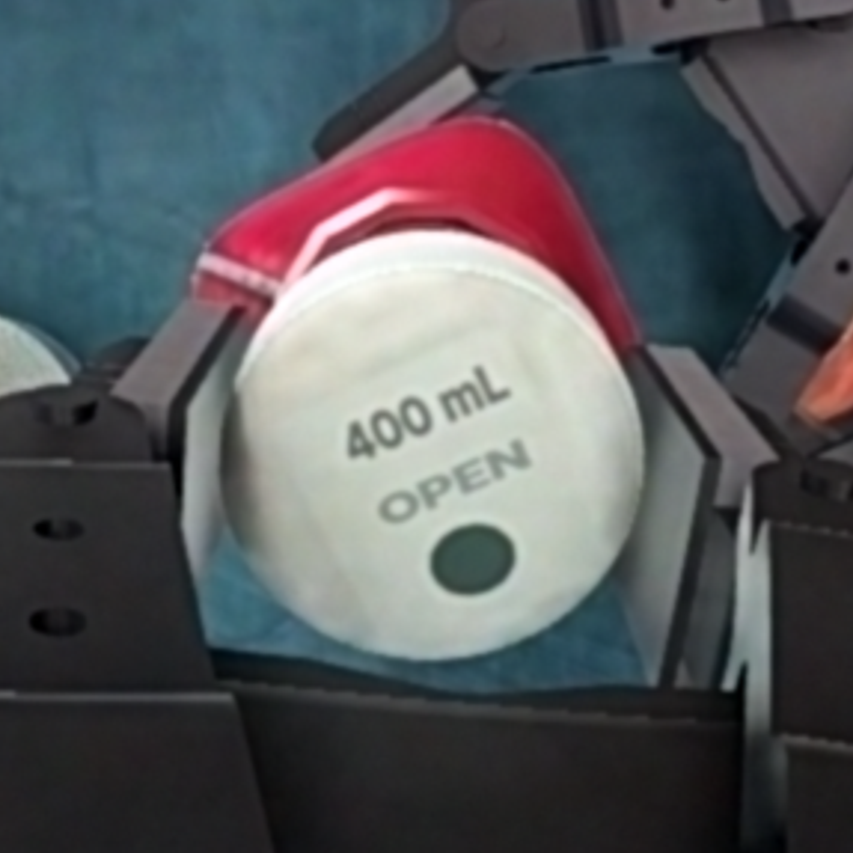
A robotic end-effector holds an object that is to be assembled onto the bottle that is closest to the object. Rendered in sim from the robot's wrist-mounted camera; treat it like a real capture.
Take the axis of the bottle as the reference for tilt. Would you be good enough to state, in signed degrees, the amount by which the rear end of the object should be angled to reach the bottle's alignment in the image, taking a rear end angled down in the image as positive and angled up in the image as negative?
-16°
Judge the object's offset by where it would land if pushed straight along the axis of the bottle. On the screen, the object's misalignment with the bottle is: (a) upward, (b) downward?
(b) downward
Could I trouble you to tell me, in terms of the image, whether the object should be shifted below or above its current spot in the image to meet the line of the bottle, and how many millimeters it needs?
Above, 8.4 mm
